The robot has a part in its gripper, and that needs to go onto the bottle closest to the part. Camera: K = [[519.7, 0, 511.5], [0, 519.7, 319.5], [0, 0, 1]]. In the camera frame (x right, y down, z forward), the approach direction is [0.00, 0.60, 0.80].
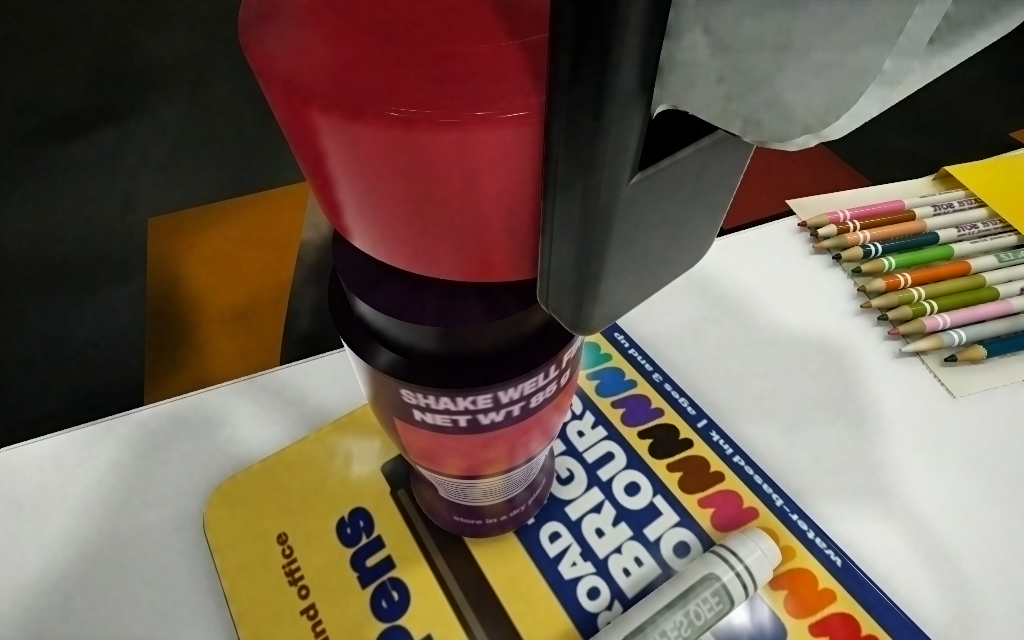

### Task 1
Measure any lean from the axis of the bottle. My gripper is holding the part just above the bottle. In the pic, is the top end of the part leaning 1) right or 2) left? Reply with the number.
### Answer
2

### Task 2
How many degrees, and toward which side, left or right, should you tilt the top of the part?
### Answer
4 degrees, right

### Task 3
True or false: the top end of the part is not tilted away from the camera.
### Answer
True

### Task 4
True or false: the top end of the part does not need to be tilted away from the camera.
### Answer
False

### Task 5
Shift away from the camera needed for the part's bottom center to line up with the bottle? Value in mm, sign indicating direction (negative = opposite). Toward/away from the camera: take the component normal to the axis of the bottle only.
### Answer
5.9

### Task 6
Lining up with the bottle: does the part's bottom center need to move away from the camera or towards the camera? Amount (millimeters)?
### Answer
Away, 5.9 mm

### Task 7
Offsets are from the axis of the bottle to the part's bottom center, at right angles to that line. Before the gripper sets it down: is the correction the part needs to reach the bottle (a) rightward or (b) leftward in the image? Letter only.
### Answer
b

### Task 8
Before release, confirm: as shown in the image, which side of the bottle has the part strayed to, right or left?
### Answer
Right
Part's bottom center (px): (499, 134)
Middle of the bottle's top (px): (457, 228)
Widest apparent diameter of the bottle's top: 251 px
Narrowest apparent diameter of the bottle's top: 173 px
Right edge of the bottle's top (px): (580, 221)
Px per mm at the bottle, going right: 5.9
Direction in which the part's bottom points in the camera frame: [0.06, 0.55, 0.83]
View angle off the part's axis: 53°
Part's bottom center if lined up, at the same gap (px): (444, 112)
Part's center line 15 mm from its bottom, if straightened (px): (497, 11)
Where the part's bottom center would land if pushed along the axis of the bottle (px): (501, 250)
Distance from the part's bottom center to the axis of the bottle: 9.3 mm
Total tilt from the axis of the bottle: 5°
